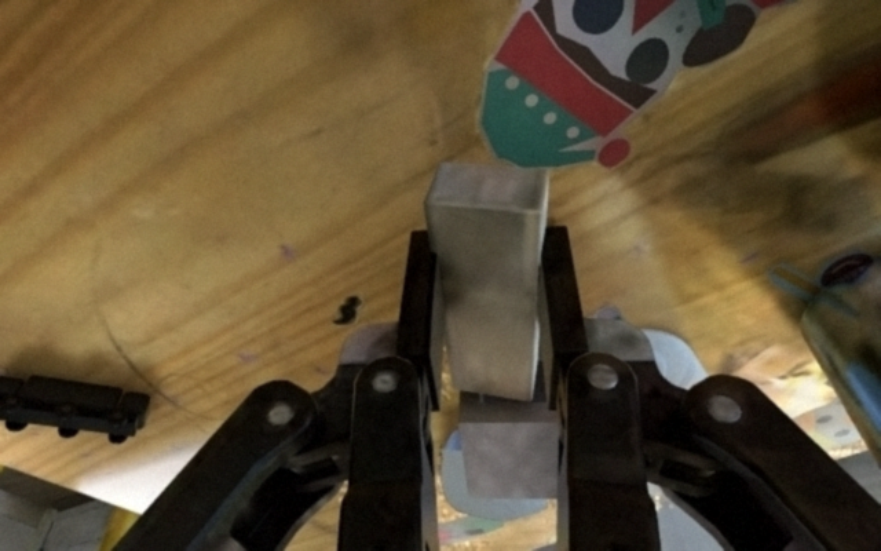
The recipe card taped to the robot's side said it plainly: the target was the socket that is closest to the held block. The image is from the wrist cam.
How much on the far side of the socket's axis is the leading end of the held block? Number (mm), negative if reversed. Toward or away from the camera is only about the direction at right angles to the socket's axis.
-0.7
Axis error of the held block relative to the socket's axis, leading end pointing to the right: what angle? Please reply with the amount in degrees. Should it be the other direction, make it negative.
0
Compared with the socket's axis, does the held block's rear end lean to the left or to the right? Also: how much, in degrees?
0°
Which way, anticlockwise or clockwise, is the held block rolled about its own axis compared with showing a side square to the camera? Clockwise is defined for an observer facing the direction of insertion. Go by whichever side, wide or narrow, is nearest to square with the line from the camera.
clockwise
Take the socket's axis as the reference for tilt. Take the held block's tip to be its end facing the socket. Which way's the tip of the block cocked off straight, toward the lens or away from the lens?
Away
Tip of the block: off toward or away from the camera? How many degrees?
Away, 4°
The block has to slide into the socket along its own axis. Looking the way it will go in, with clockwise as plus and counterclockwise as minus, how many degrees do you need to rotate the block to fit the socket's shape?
-11°
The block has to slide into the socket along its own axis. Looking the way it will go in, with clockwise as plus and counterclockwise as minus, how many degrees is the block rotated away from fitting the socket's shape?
+11°
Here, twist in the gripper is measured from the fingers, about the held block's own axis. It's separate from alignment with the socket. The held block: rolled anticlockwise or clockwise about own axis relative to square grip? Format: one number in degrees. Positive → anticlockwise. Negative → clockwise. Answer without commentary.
-11
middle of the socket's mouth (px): [520, 381]
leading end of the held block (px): [495, 375]
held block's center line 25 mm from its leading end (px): [493, 327]
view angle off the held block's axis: 32°
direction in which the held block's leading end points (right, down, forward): [0.10, 0.67, 0.74]
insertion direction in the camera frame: [0.10, 0.72, 0.69]
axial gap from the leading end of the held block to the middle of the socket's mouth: 4.1 mm
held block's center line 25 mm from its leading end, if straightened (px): [492, 322]
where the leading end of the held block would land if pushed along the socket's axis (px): [495, 383]
